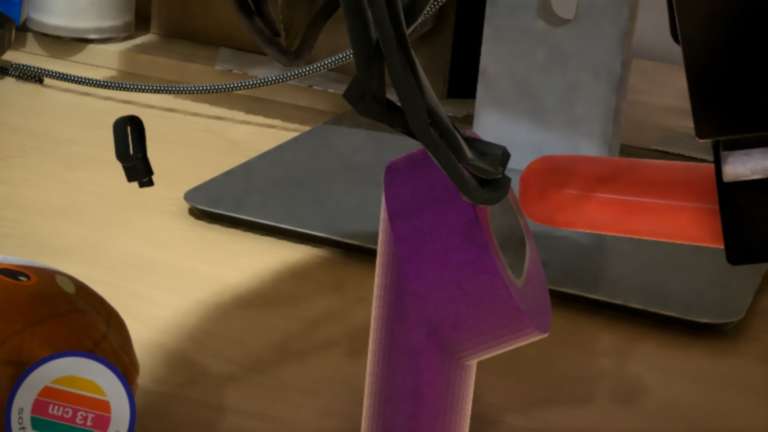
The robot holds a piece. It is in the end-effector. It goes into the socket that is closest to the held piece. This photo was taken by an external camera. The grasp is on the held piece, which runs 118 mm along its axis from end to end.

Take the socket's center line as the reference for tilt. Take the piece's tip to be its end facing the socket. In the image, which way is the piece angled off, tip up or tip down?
Tip up

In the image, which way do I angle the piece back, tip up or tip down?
Tip down

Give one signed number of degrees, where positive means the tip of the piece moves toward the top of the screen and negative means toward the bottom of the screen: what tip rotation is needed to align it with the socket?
-26.7

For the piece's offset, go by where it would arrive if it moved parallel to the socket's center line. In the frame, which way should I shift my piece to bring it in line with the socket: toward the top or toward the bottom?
bottom

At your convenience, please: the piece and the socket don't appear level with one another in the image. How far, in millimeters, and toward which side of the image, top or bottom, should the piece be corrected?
Toward the bottom, 11.6 mm

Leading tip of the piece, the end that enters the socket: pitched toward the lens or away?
Toward the lens

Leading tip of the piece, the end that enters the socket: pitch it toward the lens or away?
Away

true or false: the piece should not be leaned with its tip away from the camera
false

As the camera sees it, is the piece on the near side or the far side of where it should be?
the far side

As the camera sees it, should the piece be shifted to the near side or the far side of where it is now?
the near side

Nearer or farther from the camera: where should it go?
nearer
